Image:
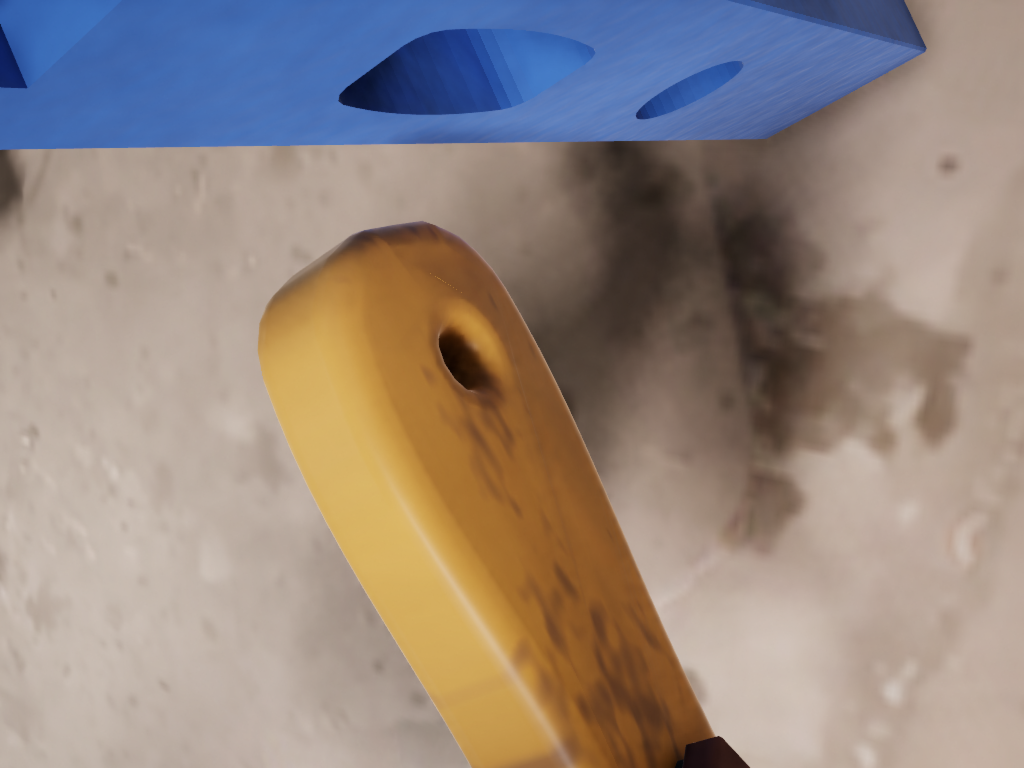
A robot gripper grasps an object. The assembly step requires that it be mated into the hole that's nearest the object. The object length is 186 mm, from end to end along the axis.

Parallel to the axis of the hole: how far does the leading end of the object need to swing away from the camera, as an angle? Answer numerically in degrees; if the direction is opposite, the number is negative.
0
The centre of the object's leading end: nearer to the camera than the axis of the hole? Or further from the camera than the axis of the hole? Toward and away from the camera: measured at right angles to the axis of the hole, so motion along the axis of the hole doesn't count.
Further
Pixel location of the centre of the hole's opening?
[477, 74]
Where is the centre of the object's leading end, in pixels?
[352, 249]
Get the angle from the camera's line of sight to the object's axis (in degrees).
78 deg
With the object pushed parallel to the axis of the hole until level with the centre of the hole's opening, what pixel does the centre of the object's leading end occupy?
[312, 156]
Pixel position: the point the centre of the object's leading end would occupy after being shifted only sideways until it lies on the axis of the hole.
[520, 169]
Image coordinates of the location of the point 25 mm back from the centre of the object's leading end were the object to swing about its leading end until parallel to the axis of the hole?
[441, 451]
